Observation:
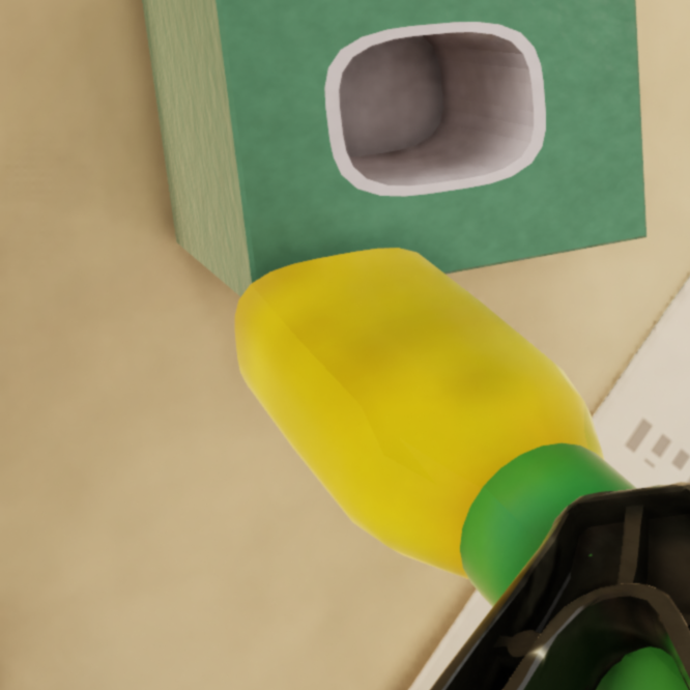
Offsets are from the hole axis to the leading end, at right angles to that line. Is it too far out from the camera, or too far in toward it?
Too far in toward the camera, 10.1 mm.
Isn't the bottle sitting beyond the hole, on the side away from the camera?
No
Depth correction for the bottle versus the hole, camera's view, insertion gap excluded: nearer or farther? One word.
farther
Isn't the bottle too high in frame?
No
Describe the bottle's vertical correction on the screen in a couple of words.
Move it up
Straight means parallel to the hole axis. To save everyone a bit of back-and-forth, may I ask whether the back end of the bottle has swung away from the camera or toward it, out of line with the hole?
Away
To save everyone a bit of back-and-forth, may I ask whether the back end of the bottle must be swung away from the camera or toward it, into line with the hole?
Toward
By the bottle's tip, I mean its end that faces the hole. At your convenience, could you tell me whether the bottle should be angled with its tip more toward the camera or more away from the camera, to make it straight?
Away
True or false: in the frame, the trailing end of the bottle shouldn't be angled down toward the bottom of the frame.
True
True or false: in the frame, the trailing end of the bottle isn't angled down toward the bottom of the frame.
False
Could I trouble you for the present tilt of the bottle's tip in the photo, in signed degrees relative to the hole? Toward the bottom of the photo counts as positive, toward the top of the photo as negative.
-8°
